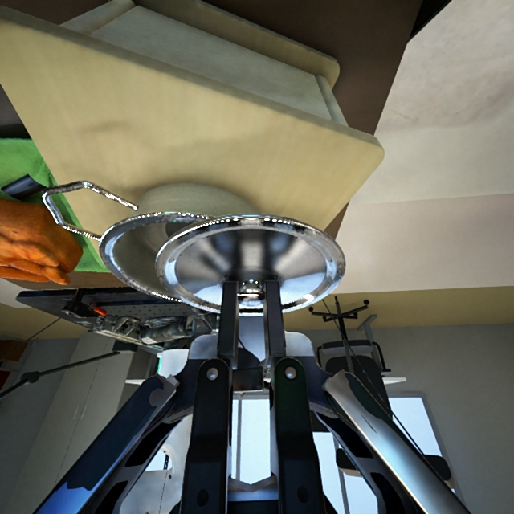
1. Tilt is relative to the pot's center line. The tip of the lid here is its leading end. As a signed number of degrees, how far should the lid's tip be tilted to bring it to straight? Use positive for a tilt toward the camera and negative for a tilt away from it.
+2°

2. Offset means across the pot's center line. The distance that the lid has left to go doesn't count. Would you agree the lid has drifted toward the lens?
Yes

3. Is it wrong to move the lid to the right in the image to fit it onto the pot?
Yes
